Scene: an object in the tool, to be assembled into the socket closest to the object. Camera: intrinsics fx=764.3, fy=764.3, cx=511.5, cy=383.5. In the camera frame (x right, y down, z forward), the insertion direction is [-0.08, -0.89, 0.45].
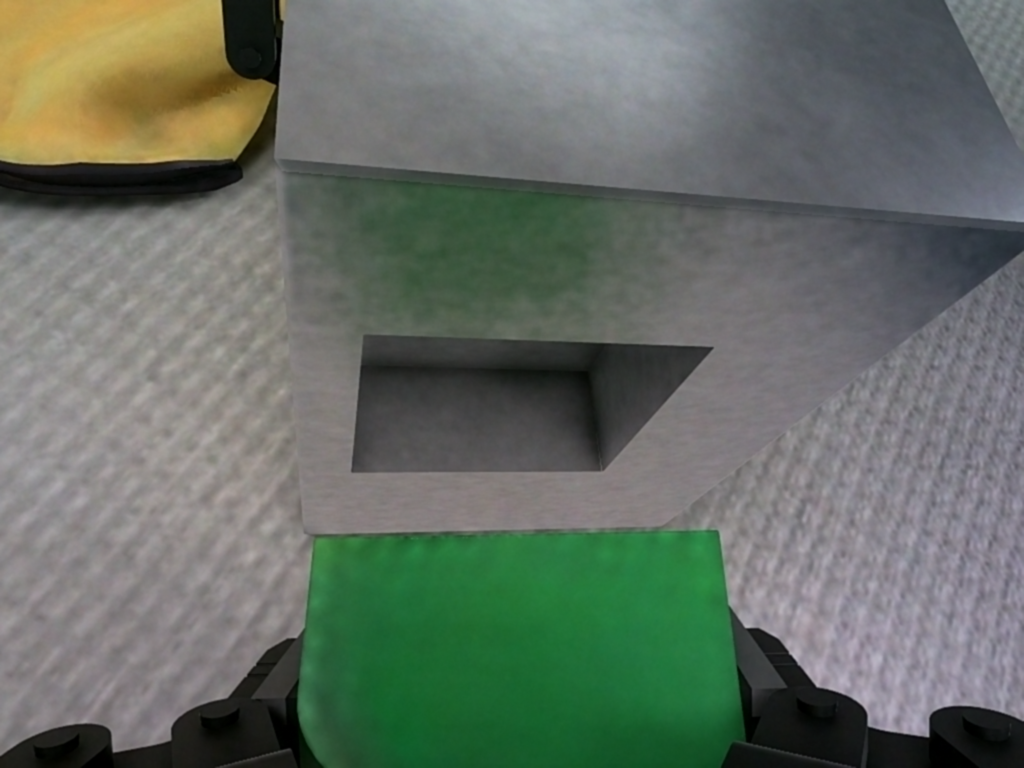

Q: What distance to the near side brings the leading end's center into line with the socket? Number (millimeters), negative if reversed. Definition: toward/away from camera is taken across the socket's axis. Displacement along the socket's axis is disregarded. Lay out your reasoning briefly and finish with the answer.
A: Leading end at [520, 575], socket at [509, 417]
Gap along the axis ≈ 32.9 mm
Pushed straight in, it lands at [506, 419]
Its miss has a component of 0.9 px to the far side
Scale that way ≈ 1.93 px/mm
Offset = 0.9 / 1.93 = 0.5 mm
Final answer: 0.5
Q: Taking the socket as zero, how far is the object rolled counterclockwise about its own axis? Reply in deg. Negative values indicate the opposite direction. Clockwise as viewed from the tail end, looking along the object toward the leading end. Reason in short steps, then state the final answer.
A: Across its leading end, its midline runs from [358, 578] to [685, 572]
Matched to the socket, that would run from [354, 569] to [673, 581]
So it's rolled about 15° counterclockwise
Final answer: 15
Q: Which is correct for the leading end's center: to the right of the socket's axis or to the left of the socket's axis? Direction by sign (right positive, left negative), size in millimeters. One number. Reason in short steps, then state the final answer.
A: Leading end at [520, 575], socket at [509, 417]
Gap along the axis ≈ 32.9 mm
Pushed straight in, it lands at [506, 419]
Its miss has a component of 2.9 px left
Scale that way ≈ 4.76 px/mm
Offset = 2.9 / 4.76 = 0.6 mm
Final answer: -0.6
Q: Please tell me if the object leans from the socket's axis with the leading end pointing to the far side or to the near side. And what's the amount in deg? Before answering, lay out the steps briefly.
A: If it were straight, the object would be seen about 78° from end-on
It's seen about 78° from end-on
Its tail end leans 78 - 78 = 0°
Final answer: 0°
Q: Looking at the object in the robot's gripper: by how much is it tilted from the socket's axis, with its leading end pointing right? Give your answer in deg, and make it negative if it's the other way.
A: 4
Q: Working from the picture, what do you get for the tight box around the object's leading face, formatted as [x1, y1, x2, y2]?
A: [313, 529, 719, 606]
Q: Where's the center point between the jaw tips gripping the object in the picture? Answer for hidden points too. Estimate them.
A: [522, 659]
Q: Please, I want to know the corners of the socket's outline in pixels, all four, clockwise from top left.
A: [363, 334], [715, 346], [603, 471], [351, 472]
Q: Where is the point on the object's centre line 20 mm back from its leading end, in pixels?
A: [522, 688]
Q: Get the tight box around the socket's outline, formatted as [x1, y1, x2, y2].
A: [351, 334, 715, 472]
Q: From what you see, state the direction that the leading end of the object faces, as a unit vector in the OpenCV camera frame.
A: [-0.01, -0.90, 0.43]
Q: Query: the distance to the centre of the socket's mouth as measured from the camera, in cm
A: 16.1 cm
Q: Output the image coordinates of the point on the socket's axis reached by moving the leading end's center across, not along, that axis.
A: [523, 575]
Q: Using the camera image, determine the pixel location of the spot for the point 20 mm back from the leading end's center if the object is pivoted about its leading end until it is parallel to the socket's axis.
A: [530, 687]
